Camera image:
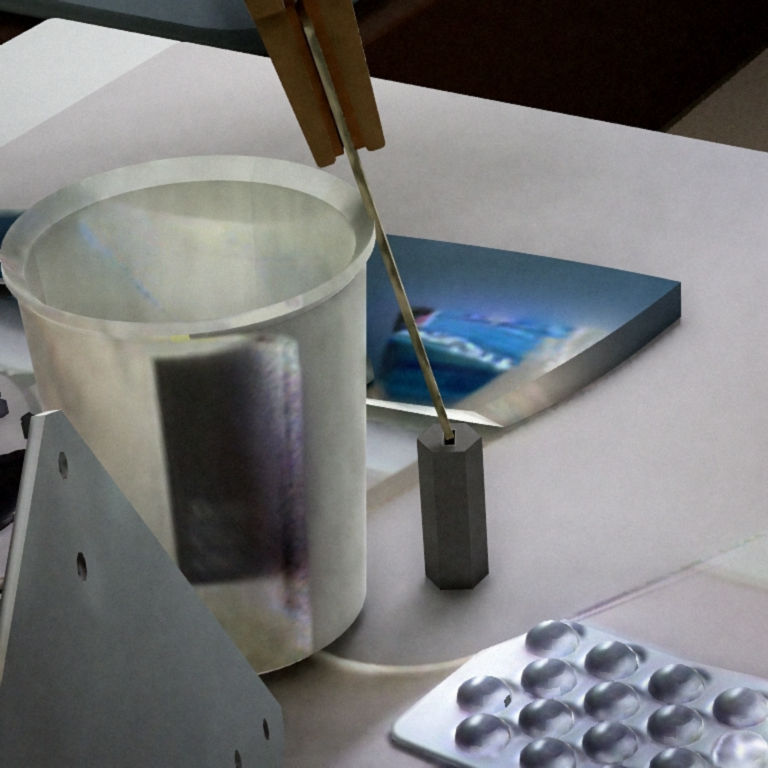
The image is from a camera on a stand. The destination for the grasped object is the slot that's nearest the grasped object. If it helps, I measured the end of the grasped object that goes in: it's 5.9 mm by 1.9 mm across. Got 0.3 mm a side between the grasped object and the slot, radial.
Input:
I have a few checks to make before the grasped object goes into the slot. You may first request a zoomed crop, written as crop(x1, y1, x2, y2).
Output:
crop(390, 330, 530, 470)
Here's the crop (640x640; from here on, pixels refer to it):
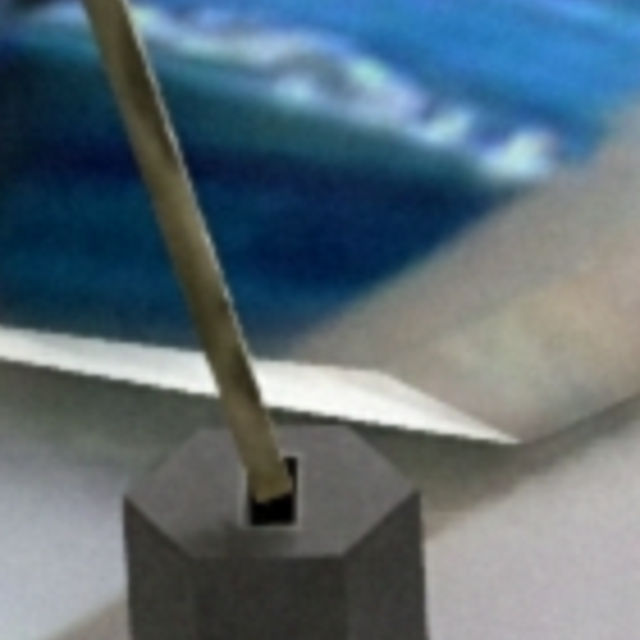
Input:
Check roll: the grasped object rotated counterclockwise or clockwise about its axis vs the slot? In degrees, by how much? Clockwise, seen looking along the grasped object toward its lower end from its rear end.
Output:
8.6 degrees counterclockwise
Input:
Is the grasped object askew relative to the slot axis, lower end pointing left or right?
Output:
right
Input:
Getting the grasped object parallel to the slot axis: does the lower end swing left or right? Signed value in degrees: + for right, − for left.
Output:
-13.9
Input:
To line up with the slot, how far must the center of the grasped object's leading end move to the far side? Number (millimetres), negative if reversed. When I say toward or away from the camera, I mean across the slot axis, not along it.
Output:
3.0
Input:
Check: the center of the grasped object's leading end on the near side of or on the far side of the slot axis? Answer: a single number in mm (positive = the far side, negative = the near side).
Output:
-3.0
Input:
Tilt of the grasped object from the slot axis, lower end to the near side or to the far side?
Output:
near side
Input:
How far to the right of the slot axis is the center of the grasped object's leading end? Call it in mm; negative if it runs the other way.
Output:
0.2
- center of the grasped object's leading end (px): (274, 493)
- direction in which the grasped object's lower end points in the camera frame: [0.30, 0.86, 0.42]
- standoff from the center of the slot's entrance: 1.7 mm
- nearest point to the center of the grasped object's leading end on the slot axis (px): (269, 463)
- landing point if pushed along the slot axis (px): (275, 521)
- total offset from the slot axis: 3.0 mm
